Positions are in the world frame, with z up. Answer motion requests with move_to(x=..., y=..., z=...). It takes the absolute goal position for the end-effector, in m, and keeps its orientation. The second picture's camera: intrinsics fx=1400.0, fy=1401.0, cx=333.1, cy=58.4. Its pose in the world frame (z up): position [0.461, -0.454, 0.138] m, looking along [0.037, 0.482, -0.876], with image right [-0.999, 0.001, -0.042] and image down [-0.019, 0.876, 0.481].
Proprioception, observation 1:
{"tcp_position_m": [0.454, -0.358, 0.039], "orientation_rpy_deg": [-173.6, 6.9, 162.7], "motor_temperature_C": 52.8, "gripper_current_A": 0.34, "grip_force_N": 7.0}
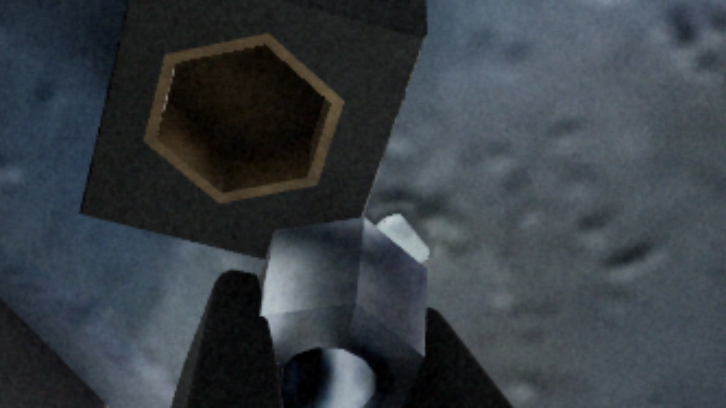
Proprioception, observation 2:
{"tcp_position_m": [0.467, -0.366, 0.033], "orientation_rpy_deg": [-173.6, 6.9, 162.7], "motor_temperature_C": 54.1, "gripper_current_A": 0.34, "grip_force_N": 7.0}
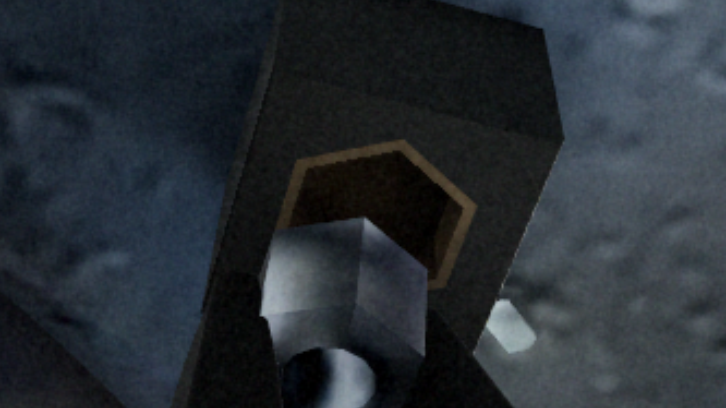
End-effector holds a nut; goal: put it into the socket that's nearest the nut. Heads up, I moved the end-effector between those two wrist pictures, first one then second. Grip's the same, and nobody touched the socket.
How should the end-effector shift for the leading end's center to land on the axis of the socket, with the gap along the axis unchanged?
move_to(x=0.464, y=-0.366, z=0.033)
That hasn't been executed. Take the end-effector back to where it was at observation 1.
move_to(x=0.454, y=-0.358, z=0.039)
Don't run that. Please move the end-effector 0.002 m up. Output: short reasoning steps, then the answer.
Now at [0.467, -0.366, 0.033]
Move by [0.000, 0.000, 0.002]
x: 0.467 + 0.000 = 0.467
y: -0.366 + 0.000 = -0.366
z: 0.033 + 0.002 = 0.035
Final answer: move_to(x=0.467, y=-0.366, z=0.035)
